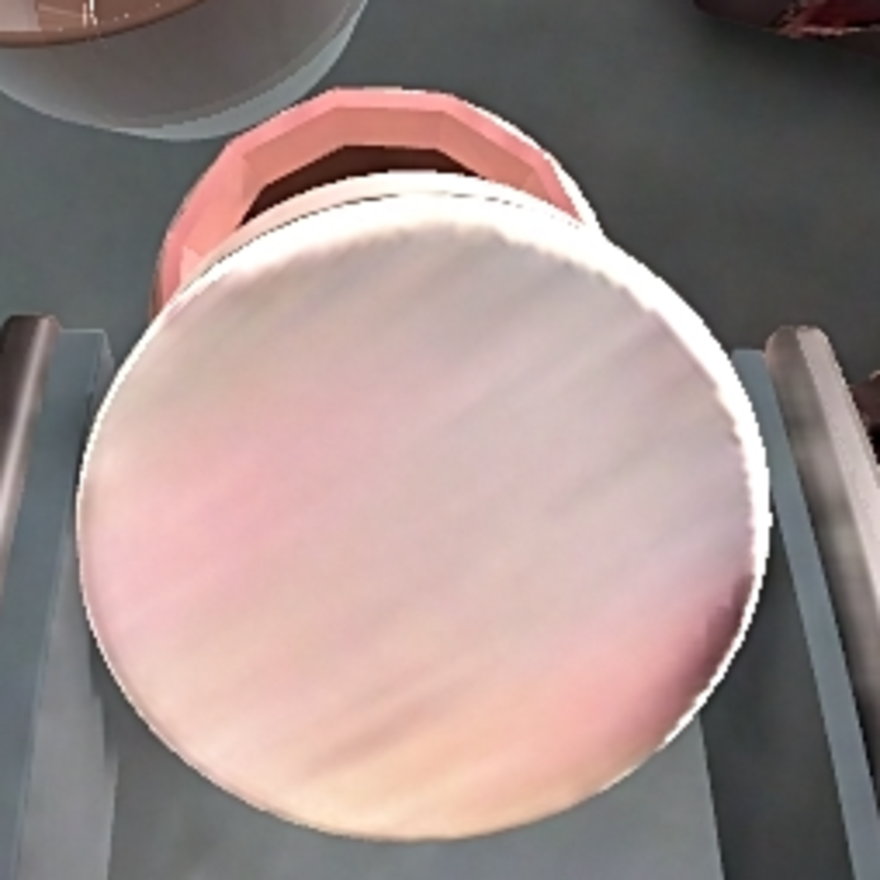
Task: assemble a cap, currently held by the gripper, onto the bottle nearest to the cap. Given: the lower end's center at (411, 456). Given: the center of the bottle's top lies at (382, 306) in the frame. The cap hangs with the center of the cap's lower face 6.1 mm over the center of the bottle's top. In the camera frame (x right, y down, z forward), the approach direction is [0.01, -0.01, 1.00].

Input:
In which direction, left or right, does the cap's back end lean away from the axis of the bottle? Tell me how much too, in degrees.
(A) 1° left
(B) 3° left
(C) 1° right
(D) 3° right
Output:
D
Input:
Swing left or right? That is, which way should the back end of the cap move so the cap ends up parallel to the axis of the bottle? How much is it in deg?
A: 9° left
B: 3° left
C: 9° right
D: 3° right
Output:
B
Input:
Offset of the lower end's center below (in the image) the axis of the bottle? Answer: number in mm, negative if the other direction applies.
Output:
+11
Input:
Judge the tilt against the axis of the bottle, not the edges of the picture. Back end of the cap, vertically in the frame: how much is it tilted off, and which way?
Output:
16°, down
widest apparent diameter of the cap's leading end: 559 px
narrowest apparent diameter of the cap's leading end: 526 px
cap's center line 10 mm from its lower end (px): (420, 508)
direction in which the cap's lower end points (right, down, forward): [-0.04, -0.27, 0.96]
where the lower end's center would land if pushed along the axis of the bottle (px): (410, 451)
